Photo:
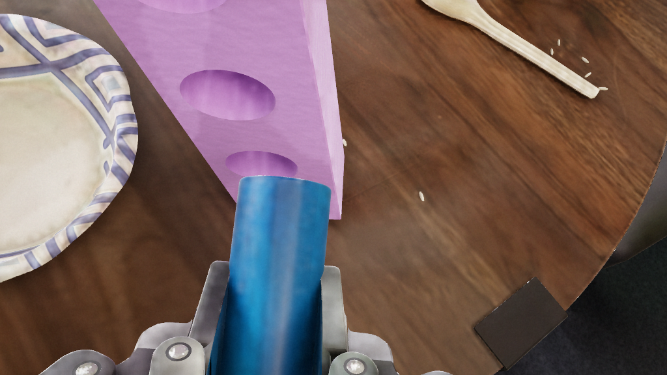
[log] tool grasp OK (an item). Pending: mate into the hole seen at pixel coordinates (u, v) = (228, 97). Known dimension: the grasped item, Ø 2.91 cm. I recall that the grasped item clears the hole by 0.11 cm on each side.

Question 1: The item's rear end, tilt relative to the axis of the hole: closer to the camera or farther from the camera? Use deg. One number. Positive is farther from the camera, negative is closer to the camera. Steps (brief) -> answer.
If it were straight, the item would be seen about 68° from end-on
It's seen about 81° from end-on
Its rear end leans 81 - 68 = 13° farther from the camera, so its leading end points closer to the camera
Answer: +13
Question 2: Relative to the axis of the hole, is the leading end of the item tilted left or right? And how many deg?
0 deg
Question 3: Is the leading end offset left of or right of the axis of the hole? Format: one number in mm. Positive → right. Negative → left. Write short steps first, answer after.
Leading end at [286, 183], hole at [228, 97]
Gap along the axis ≈ 28.5 mm
Pushed straight in, it lands at [293, 105]
Its miss has a component of 65.6 px right
Scale that way ≈ 3.03 px/mm
Offset = 65.6 / 3.03 = 21.7 mm
Answer: +21.7
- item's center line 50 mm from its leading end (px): [268, 346]
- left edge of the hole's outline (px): [179, 90]
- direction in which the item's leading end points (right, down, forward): [0.09, -0.98, 0.16]
